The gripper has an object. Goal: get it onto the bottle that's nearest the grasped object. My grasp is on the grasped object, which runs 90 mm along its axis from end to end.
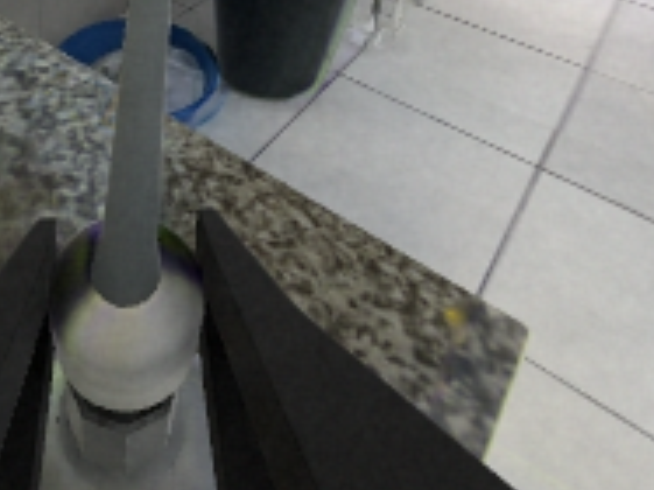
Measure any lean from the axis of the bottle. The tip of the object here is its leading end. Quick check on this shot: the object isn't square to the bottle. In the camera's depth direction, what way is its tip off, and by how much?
Away from the camera, 10°
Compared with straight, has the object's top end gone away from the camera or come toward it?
Toward
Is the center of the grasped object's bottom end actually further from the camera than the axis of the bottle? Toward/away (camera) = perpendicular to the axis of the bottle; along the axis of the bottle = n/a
Yes
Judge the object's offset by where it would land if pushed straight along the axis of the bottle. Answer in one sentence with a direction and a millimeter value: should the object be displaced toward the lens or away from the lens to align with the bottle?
It should be displaced 5 mm toward the lens.
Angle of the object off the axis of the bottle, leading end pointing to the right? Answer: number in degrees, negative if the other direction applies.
1
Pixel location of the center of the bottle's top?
(123, 371)
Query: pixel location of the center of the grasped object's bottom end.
(126, 330)
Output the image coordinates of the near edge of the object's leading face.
(123, 411)
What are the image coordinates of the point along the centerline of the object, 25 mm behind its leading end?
(126, 266)
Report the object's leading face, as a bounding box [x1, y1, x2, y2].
[55, 262, 197, 411]
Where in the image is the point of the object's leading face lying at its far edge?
(128, 262)
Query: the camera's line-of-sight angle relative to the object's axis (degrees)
20
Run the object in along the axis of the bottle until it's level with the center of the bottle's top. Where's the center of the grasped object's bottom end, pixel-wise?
(125, 343)
